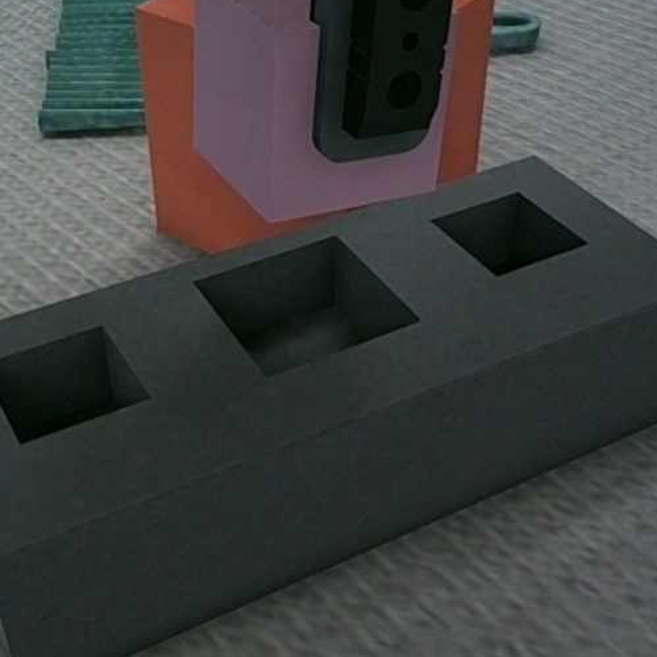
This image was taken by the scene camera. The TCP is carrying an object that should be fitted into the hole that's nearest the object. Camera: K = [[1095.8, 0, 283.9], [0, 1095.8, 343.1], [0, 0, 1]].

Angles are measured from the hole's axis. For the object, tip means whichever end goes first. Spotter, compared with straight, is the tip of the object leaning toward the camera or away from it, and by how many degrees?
Toward the camera, 5°
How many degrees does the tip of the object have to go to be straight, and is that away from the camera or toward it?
5°, away from the camera
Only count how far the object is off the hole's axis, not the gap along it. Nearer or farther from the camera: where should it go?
farther
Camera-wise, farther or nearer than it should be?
Nearer
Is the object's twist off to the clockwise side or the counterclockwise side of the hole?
clockwise
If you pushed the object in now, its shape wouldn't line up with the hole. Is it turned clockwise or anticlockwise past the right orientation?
It's turned clockwise past it.
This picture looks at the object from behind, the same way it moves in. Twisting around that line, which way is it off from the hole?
Clockwise.
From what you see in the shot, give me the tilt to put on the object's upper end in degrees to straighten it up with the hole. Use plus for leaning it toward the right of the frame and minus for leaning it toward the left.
-3°
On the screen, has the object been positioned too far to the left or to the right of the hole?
It has been positioned too far to the right.
